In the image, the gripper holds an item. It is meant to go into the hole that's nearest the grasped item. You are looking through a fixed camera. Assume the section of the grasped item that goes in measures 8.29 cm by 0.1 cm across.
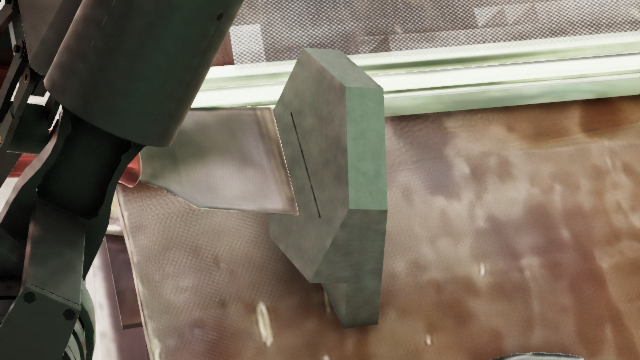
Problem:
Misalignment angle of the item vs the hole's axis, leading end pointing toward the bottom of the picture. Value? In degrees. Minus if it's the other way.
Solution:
-1

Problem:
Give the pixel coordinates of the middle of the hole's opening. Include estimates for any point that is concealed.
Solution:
(305,164)

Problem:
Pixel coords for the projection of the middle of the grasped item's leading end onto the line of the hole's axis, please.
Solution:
(283,163)

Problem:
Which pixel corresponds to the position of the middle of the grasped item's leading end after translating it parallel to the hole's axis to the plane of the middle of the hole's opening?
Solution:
(306,161)

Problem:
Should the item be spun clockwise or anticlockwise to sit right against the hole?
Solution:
anticlockwise

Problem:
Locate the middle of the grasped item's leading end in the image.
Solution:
(285,160)

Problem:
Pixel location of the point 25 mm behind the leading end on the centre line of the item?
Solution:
(246,159)

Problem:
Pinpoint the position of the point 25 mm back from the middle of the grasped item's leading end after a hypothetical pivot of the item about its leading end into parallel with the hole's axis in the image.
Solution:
(246,158)

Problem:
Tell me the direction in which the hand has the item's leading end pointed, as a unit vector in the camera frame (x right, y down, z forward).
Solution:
[0.92, 0.02, 0.38]

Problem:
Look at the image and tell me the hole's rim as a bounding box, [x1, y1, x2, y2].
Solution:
[290, 112, 320, 217]
